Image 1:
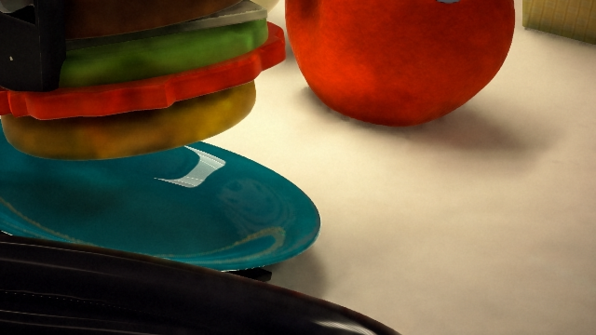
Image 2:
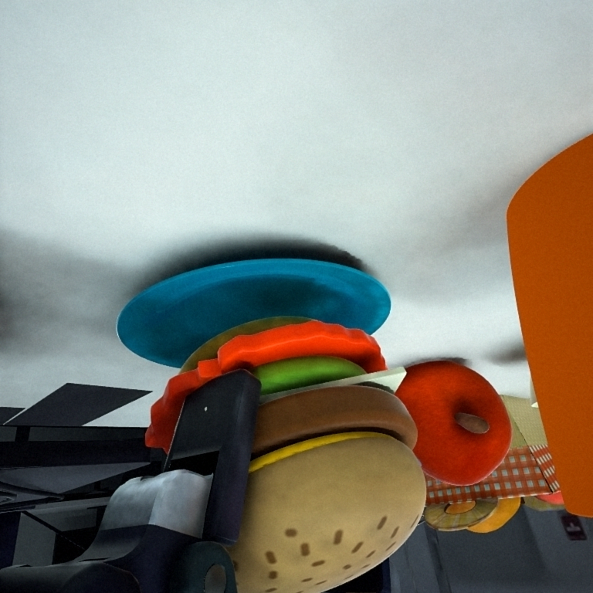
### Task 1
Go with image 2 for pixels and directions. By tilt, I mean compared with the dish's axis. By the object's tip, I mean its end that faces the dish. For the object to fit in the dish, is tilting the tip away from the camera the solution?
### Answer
No

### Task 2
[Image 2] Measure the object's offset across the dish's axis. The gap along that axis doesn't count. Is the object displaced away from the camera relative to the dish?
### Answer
No

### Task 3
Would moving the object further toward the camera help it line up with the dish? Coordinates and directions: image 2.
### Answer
No

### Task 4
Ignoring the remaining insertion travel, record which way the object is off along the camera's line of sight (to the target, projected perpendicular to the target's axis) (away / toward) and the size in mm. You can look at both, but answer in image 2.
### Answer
Toward, 1 mm

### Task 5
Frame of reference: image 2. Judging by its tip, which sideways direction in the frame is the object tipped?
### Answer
Left

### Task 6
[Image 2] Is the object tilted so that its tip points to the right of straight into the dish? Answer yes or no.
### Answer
no

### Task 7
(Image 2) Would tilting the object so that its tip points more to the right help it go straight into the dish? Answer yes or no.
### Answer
yes
